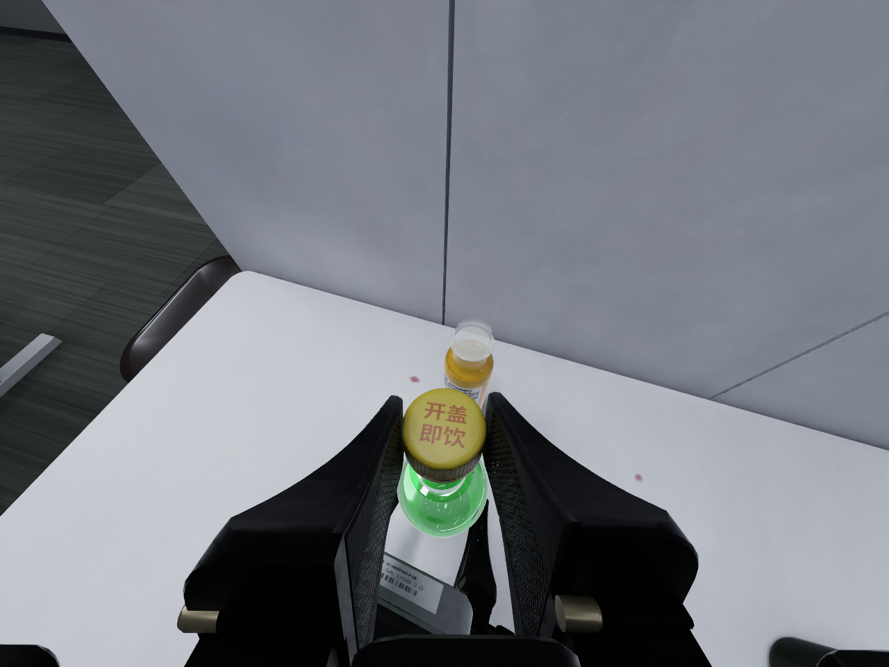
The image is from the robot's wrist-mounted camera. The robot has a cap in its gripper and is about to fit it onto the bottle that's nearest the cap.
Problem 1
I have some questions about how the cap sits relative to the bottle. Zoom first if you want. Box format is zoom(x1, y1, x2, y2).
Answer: zoom(390, 390, 520, 520)
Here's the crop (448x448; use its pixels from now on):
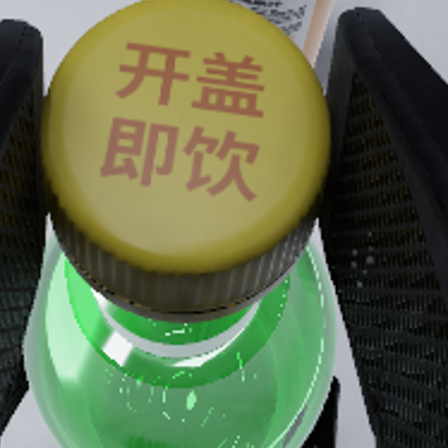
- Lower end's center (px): x=183, y=178
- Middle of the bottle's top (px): x=176, y=238
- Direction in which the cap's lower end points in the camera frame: [-0.02, 0.64, 0.77]
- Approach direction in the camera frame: [-0.01, 0.55, 0.84]

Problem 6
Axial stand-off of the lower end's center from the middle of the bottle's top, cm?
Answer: Unclear when looking along the axis: about 1.80 to 3.50 cm. A side view would help.
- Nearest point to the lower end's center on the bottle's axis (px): x=177, y=182
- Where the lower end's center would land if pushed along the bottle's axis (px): x=181, y=235

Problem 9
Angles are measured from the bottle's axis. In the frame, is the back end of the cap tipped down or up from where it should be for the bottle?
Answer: up

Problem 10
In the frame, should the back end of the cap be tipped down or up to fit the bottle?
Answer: down

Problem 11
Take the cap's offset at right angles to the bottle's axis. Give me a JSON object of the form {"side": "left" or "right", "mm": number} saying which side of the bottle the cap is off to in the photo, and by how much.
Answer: {"side": "right", "mm": 0.7}

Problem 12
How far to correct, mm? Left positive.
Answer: 0.7 mm
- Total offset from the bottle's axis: 0.08 cm
